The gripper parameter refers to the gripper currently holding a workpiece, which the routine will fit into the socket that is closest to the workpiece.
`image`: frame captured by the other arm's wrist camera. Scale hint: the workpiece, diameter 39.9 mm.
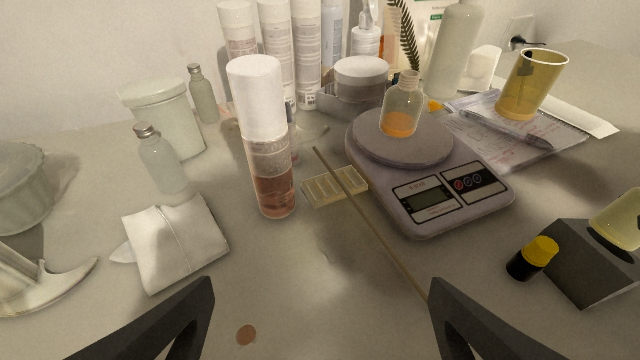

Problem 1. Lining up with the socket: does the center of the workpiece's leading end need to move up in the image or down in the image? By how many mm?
Down, 6 mm

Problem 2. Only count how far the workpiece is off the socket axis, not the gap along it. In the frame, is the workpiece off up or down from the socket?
up

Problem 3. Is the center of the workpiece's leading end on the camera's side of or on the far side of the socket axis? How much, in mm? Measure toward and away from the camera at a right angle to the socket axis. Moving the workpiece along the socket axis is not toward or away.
Can't tell exactly from this view: somewhere between 9 mm to the camera's side and 6 mm to the far side. A closer look or another angle would help.

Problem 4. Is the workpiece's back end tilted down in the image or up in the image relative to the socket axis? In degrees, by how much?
Up, 1.3°
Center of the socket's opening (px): [609, 244]
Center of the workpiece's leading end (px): [608, 235]
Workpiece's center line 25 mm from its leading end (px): [633, 218]
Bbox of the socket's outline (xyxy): [586, 226, 634, 264]
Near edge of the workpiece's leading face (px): [604, 238]
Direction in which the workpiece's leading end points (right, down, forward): [-0.38, 0.75, 0.55]
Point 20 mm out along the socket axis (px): [630, 231]
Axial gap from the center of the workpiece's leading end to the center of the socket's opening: 5 mm
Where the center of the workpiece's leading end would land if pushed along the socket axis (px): [603, 238]
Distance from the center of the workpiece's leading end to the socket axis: 7 mm
